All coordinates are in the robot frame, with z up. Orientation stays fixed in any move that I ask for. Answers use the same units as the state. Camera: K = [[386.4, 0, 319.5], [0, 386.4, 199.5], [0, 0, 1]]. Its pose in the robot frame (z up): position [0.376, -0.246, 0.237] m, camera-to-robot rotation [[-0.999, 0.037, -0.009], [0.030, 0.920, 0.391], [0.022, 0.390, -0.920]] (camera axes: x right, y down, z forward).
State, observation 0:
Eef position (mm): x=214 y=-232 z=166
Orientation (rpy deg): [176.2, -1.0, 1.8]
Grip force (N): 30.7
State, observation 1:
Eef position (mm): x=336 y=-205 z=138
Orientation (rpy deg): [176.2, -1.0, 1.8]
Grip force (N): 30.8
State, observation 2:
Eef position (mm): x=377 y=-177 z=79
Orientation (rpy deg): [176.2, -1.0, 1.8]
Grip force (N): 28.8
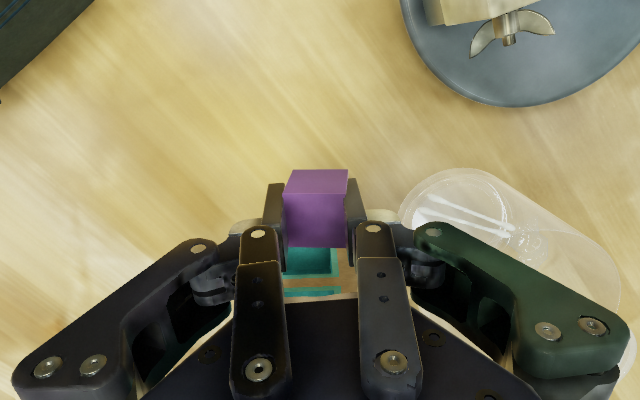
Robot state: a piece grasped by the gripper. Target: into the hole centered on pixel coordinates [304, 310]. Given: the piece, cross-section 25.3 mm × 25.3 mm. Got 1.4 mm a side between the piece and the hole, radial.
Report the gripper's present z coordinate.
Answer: 79 mm
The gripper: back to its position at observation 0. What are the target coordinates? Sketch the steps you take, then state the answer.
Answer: Now at x=377 y=-177 z=79
Move by x=-163 y=-55 z=87
x: 377 - 163 = 214
y: -177 - 55 = -232
z: 79 + 87 = 166
Answer: x=214 y=-232 z=166
